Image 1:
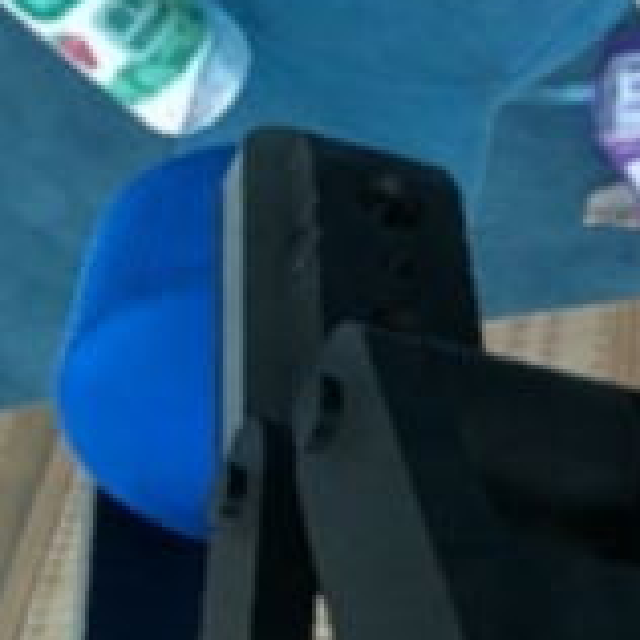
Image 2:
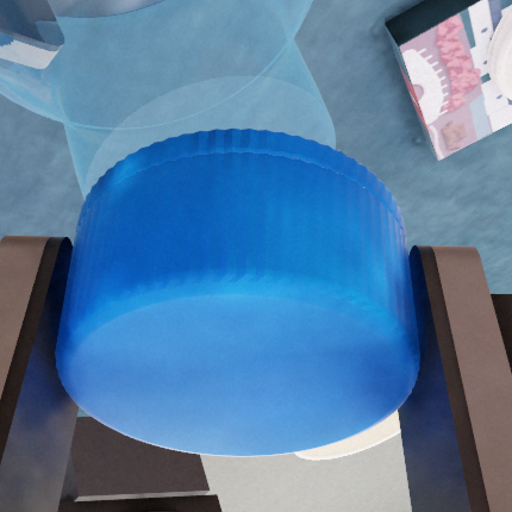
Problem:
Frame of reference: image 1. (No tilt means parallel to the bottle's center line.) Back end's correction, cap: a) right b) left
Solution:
b
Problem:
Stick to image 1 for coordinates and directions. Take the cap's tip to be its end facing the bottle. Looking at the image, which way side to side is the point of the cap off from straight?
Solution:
Left
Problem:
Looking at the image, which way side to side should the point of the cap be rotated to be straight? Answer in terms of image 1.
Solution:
Right
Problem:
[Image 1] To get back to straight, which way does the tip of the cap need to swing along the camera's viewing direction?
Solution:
Toward the camera
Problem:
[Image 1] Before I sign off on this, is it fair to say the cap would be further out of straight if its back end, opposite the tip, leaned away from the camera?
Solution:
No
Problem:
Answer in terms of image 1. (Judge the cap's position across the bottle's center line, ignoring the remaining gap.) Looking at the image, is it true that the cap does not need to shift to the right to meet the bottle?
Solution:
No
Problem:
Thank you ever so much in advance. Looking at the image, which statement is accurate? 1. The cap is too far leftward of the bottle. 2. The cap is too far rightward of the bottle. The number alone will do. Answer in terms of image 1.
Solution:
1
